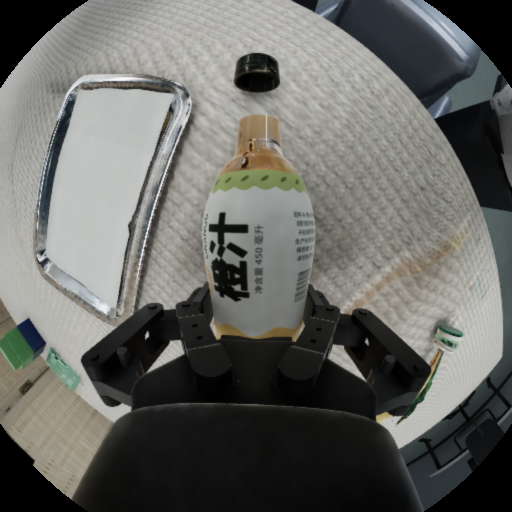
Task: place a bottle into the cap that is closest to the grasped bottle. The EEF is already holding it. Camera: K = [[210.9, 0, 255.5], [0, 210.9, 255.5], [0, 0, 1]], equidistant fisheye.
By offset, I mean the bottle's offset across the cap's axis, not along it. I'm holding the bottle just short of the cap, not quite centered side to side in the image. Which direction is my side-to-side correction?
Leftward.
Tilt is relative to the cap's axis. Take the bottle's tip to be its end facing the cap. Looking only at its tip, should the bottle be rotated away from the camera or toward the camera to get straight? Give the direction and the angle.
Toward the camera, 4°
